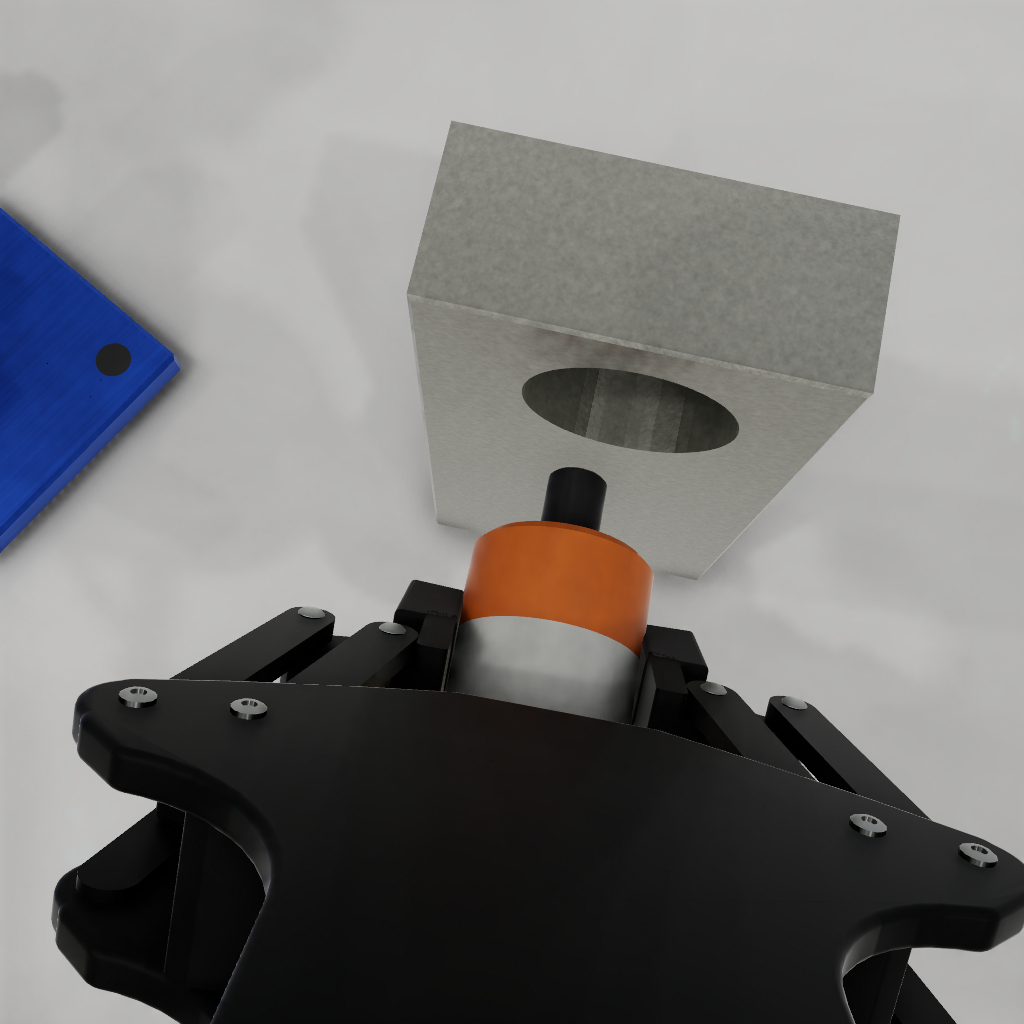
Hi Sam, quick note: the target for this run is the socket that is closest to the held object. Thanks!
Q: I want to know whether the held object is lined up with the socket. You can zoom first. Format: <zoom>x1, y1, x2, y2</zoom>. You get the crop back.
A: <zoom>330, 310, 810, 790</zoom>
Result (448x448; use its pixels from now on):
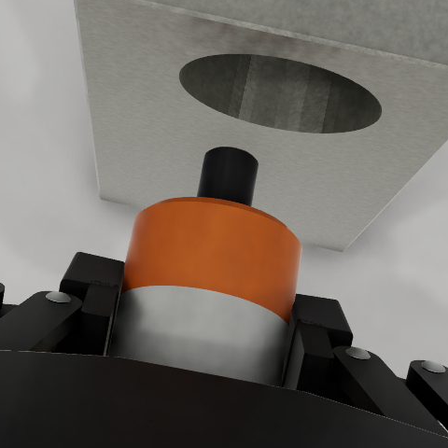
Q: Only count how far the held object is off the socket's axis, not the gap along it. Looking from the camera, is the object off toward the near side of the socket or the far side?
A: Far side
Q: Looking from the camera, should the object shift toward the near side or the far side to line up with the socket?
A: Near side
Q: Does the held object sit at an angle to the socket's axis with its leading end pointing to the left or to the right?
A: left
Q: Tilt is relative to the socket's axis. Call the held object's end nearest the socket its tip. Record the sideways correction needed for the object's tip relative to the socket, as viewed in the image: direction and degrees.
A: Right, 2°
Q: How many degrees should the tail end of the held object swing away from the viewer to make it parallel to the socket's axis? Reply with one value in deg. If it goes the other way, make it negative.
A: +10
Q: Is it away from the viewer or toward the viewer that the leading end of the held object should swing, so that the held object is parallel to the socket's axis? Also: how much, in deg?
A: 10° toward
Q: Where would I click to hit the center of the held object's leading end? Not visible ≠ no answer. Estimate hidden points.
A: (231, 157)
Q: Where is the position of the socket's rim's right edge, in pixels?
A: (380, 116)
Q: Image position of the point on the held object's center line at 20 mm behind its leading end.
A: (211, 270)
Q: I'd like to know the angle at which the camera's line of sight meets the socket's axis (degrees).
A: 70
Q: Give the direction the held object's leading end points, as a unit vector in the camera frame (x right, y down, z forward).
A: [0.18, -0.89, 0.41]
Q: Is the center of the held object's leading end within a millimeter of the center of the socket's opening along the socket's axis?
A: no
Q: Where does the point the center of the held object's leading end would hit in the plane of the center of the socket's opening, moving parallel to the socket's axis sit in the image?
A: (242, 105)
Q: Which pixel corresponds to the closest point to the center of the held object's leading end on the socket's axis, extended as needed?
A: (268, 150)
